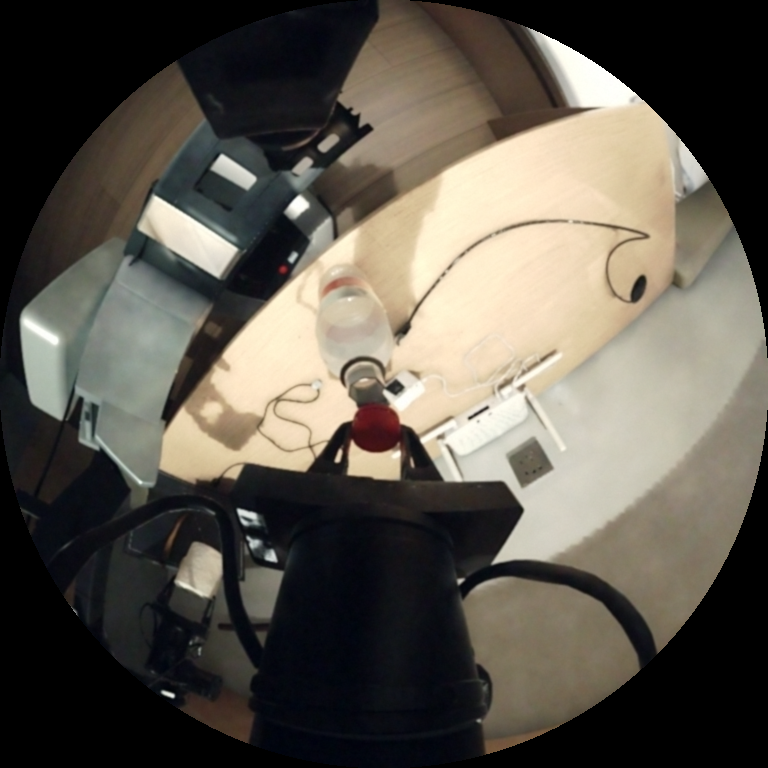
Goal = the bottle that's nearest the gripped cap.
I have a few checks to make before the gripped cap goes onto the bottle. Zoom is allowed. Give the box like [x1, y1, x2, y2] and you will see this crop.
[320, 350, 430, 460]
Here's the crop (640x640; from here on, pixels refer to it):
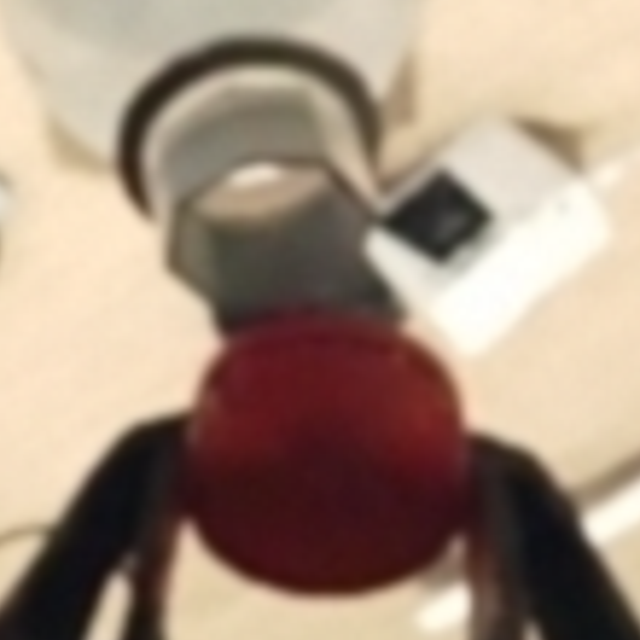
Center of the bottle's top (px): (270, 240)
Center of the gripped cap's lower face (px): (328, 410)
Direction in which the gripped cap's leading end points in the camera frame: [0.01, -0.65, 0.76]
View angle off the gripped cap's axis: 49 degrees
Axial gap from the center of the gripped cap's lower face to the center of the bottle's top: 16.6 mm
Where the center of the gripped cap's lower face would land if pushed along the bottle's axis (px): (302, 304)
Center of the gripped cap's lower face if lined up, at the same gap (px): (295, 346)
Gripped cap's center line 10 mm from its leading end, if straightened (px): (346, 480)

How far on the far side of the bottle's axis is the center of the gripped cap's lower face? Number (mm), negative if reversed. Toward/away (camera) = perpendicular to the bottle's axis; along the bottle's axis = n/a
11.8

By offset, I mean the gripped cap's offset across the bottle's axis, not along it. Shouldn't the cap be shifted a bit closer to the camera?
Yes

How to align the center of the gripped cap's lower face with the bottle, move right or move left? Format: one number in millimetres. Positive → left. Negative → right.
2.0

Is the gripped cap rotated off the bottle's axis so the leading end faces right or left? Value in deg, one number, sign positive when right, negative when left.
12

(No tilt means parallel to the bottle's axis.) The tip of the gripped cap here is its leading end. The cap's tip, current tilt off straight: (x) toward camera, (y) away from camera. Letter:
y

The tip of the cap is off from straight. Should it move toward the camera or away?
toward

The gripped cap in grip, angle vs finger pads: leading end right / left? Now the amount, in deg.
1 degree left
